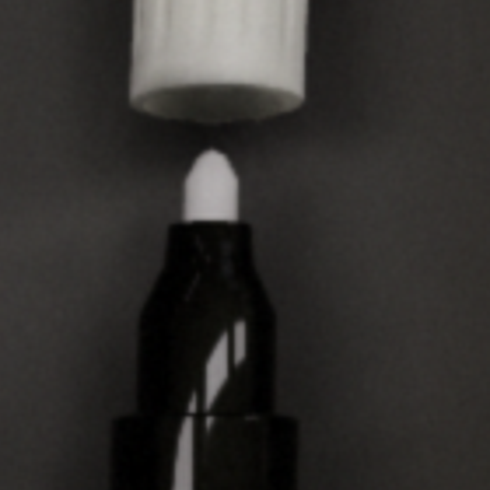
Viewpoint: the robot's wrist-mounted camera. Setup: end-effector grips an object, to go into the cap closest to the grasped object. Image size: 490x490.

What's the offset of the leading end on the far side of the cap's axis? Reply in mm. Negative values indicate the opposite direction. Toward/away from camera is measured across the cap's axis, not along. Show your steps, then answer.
Leading end at [212, 149], cap at [215, 105]
Gap along the axis ≈ 3.7 mm
Pushed straight in, it lands at [213, 101]
Its miss has a component of 4.3 px to the near side
Scale that way ≈ 2.81 px/mm
Offset = 4.3 / 2.81 = 1.5 mm
Final answer: -1.5
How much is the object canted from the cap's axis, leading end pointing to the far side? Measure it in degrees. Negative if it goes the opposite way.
0
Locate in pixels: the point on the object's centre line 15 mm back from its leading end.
[206, 341]
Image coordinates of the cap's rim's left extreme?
[142, 106]
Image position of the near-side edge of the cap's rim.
[216, 88]
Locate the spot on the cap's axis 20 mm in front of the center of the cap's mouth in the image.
[206, 360]
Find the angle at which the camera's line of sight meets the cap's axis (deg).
78
